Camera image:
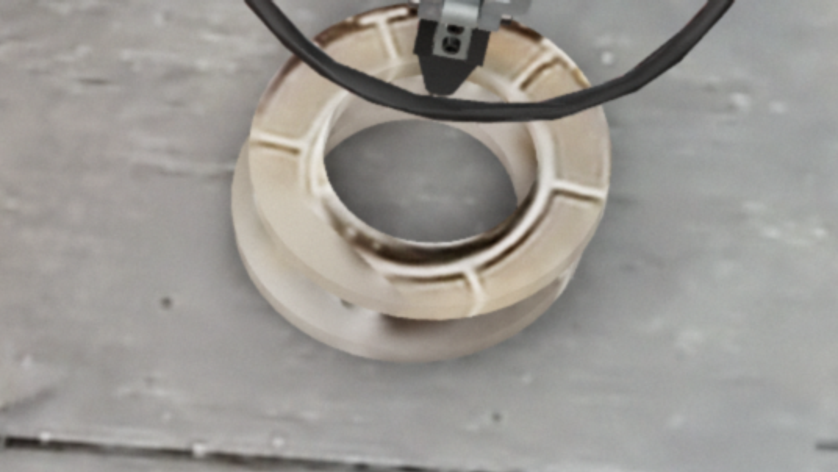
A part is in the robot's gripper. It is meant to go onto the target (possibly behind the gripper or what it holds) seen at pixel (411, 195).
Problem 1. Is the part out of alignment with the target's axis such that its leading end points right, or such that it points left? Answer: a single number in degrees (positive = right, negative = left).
-1

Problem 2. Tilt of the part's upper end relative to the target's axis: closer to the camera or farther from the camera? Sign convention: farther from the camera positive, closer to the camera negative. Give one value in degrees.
0
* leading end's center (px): (430, 164)
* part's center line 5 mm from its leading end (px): (430, 155)
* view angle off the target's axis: 32 degrees
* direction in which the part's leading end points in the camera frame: [-0.04, 0.51, 0.86]
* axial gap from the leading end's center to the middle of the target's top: 13.9 mm
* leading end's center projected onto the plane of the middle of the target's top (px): (430, 190)
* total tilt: 1 degree
